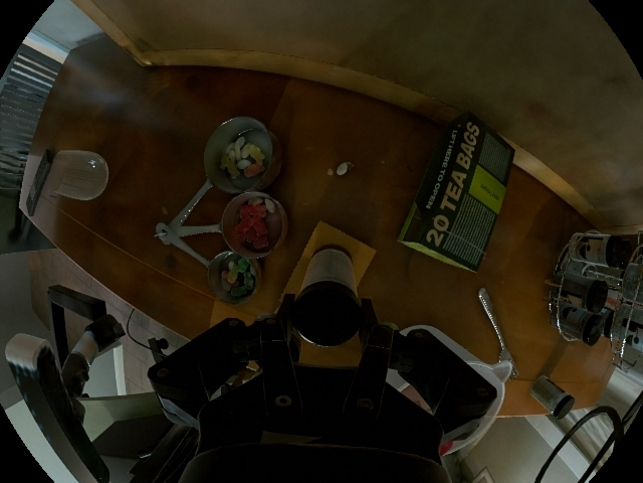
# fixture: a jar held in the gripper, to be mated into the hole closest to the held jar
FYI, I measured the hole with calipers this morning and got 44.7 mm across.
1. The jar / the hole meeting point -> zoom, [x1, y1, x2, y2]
[260, 210, 390, 340]
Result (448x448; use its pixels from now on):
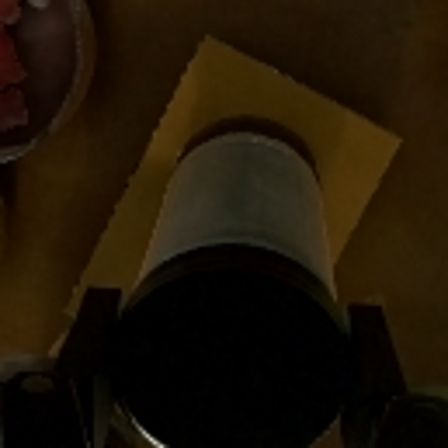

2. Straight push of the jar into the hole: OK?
No. Tilt the jar's rear end 11 degrees up in the image, pivoting on its leading end. Shift the jar 2 mm up in the image. Then guide it straight in.
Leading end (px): (243, 205)
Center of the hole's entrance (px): (245, 192)
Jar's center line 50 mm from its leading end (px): (237, 285)
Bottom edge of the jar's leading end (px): (243, 274)
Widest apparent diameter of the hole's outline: 155 px
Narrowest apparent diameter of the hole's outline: 151 px
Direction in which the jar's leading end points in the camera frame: [0.06, -0.25, 0.97]

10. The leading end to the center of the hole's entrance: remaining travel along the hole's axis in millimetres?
Hard to tell from nearly end-on: roughly 0 to 24 mm. A look from the side would help.
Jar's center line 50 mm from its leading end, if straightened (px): (239, 244)
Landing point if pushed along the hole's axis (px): (244, 201)
